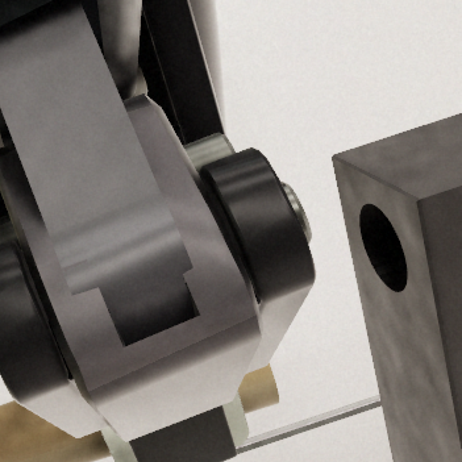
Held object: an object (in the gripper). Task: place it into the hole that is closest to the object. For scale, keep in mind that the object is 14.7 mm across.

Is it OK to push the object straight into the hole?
No. Tilt the object's tail end 6.2° to the near side, pivoting on its leading end. Move the object 1.1 cm toward the top of the picture and 0.2 cm to the far side. Then slide it straight in.
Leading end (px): (261, 360)
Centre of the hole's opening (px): (382, 247)
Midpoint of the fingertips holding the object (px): (166, 412)
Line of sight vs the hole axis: 68.9°
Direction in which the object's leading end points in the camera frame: [0.94, -0.33, -0.07]
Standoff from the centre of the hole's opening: 2.7 cm
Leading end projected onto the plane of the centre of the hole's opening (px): (413, 309)
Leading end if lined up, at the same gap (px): (234, 297)
